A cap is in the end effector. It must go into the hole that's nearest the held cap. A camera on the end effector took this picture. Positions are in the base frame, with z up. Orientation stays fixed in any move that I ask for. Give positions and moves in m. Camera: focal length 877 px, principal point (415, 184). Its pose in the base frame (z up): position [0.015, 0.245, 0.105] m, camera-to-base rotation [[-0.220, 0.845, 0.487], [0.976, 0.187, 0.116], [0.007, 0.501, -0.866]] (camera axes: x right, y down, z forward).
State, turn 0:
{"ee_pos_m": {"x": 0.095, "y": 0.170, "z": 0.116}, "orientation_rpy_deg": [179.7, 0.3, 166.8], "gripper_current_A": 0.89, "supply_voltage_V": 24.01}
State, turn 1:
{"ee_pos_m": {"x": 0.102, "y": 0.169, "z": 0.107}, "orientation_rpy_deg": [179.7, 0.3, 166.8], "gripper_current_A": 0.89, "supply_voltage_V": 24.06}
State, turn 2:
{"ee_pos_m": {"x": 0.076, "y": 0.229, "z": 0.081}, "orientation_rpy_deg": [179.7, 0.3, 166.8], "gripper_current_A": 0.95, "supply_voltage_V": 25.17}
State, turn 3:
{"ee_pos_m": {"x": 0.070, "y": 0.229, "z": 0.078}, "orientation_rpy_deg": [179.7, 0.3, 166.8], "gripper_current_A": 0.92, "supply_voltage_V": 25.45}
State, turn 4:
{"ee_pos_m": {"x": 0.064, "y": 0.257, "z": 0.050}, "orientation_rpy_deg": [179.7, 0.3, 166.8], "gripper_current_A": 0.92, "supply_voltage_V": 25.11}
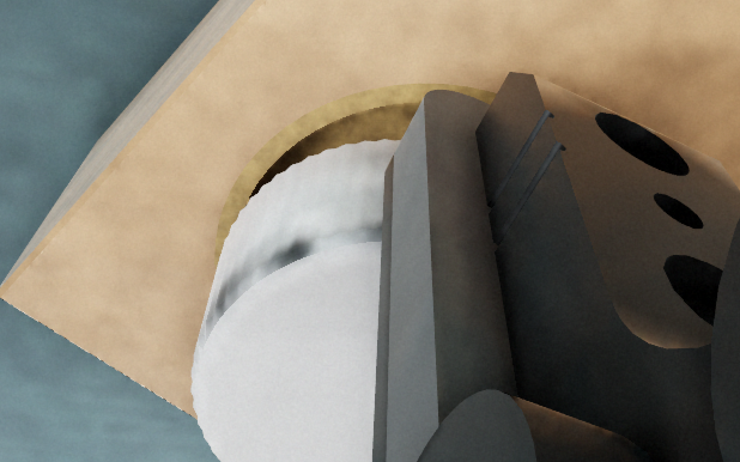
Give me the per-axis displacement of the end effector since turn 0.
{"x": -0.031, "y": 0.087, "z": -0.066}
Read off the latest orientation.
[179.7, 0.3, 166.8]
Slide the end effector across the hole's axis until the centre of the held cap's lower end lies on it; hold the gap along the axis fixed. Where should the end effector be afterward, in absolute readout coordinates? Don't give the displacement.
{"x": 0.065, "y": 0.260, "z": 0.050}
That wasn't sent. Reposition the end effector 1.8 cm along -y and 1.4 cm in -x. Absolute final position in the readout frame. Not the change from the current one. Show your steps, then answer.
Now at {"x": 0.064, "y": 0.257, "z": 0.050}
Move by {"x": -0.014, "y": -0.018, "z": 0.000}
x: 0.064 - 0.014 = 0.050
y: 0.257 - 0.018 = 0.239
z: 0.050 + 0.000 = 0.050
So: {"x": 0.050, "y": 0.239, "z": 0.050}
